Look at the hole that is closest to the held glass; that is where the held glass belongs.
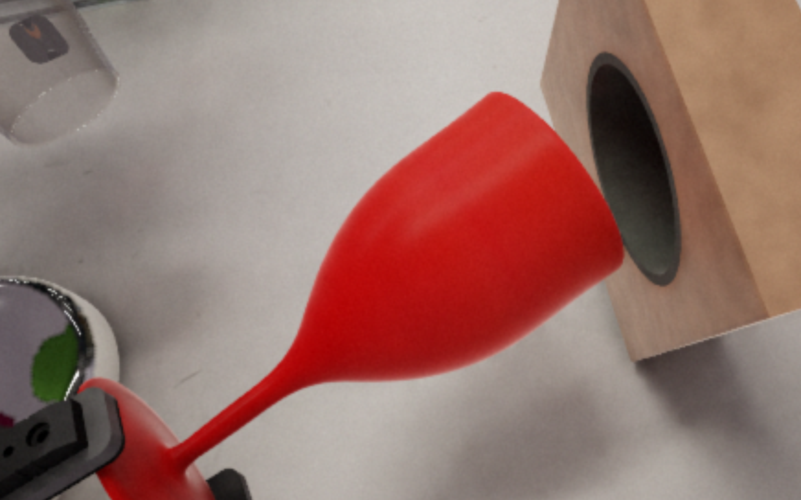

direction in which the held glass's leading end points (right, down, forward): [0.78, -0.56, 0.28]
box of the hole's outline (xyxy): [590, 64, 675, 274]
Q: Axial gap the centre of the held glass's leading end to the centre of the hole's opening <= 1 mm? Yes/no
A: no
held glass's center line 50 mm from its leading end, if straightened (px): x=423, y=215
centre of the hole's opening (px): x=627, y=169
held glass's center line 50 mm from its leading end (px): x=446, y=260
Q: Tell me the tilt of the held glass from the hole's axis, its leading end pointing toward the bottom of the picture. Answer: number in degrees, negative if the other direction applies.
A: -21.0
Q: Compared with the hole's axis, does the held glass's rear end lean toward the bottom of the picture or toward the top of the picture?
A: down
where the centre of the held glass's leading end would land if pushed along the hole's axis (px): x=627, y=162
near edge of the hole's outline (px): x=664, y=160
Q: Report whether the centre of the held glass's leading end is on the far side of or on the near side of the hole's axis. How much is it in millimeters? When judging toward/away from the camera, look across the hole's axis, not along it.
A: Unclear from this view: probably between 4.0 mm to the near side and 7.0 mm to the far side. A closer look or another angle would help.
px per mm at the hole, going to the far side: 0.8
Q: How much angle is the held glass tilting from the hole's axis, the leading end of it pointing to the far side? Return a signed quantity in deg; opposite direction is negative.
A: 7.5
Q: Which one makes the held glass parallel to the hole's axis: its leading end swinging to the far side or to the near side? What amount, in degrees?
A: near side, 7.5°
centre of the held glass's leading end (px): x=550, y=182
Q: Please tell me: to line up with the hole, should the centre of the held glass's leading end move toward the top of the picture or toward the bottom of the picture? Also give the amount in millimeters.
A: down, 2.8 mm
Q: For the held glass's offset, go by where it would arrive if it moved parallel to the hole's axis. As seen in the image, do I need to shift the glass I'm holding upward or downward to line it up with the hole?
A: downward
